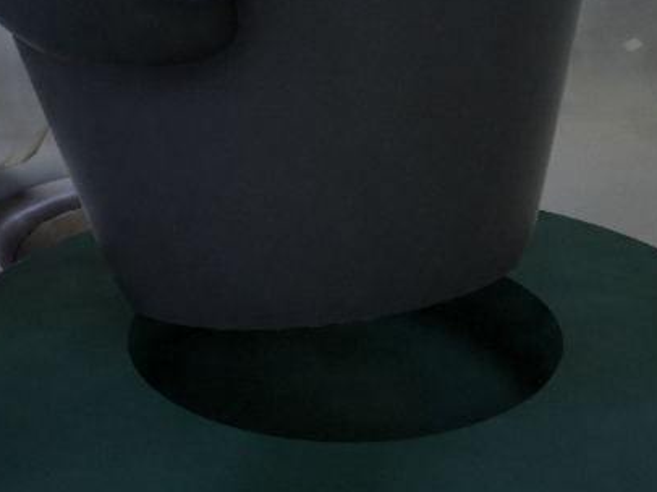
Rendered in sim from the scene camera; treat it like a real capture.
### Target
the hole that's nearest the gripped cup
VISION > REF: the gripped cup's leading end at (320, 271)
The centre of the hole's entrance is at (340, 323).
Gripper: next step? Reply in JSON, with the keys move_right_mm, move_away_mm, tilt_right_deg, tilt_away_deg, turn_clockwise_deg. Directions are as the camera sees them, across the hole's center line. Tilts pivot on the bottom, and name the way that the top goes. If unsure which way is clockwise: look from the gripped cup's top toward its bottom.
{"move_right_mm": 3.1, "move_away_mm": -1.9, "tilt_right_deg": 6, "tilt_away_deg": -9, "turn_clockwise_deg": 0}
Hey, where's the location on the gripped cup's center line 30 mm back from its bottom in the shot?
(298, 46)
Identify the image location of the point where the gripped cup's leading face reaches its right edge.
(522, 249)
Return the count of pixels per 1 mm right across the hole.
6.8
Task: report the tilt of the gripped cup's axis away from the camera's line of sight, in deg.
76°
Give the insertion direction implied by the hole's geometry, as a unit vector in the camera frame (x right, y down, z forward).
[0.04, 0.82, 0.57]
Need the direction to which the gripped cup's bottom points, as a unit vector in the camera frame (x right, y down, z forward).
[0.13, 0.89, 0.43]
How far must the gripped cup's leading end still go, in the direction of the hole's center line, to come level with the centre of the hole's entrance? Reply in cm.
0.75 cm
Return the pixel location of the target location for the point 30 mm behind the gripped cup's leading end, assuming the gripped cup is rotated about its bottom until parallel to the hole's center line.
(323, 48)
